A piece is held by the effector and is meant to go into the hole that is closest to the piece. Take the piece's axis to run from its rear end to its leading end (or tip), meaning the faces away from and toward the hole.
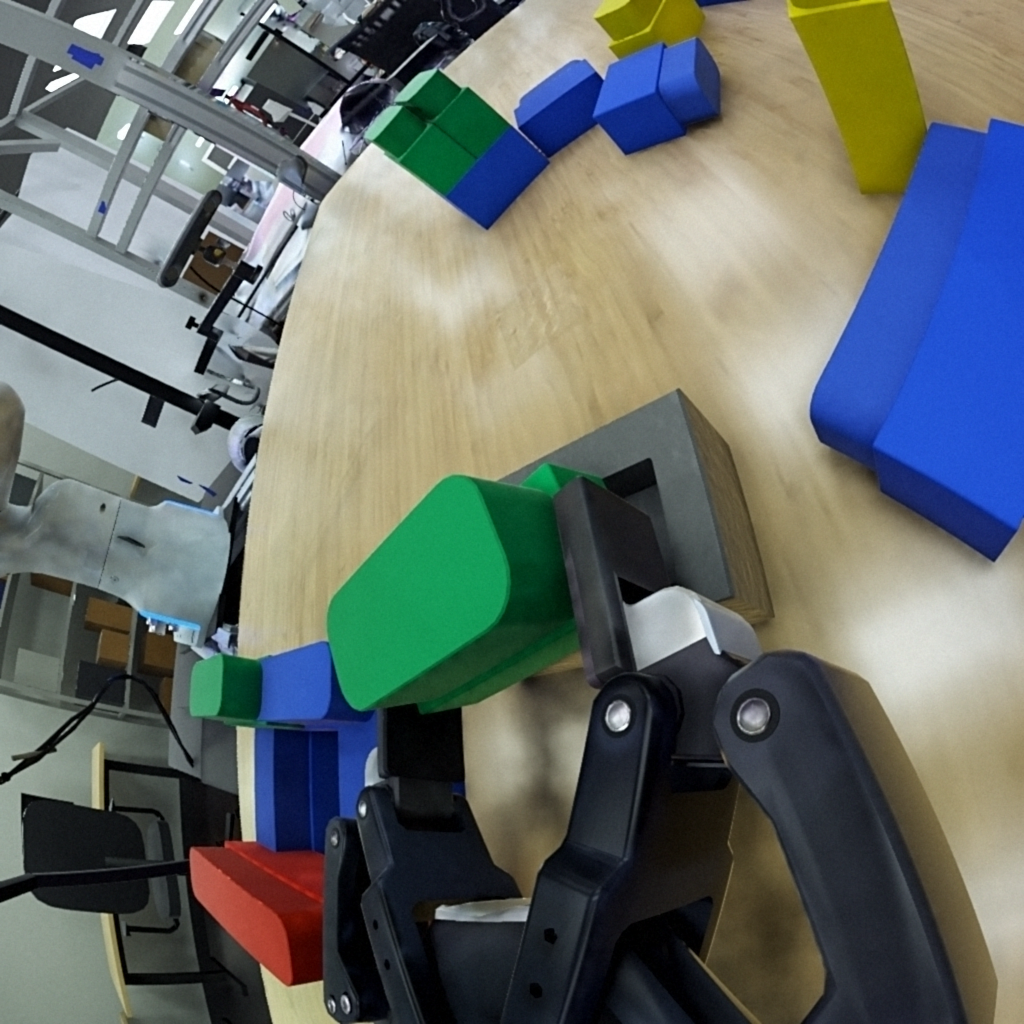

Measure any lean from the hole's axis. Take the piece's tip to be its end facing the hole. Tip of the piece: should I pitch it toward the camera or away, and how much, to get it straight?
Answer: Toward, 2°

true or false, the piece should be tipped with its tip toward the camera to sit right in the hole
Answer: true

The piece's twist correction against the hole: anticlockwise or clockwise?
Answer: The twist correction is clockwise.

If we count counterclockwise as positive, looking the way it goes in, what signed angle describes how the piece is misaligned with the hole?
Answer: 13°

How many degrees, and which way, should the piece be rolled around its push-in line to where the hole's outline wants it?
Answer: 13° clockwise.

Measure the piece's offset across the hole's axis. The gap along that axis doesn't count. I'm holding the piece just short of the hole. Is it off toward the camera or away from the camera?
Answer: It's off toward the camera.

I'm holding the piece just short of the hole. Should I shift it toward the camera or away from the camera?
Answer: I should shift it away from the camera.

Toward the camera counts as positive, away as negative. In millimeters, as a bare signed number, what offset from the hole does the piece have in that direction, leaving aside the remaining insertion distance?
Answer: 5.3

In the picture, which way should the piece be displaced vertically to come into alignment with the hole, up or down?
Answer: Up

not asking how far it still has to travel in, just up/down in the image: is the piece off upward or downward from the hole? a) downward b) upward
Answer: a

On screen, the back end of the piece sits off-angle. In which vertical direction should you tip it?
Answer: Up

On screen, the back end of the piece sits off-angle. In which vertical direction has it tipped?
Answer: Down

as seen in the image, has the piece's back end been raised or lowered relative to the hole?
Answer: it's been lowered.
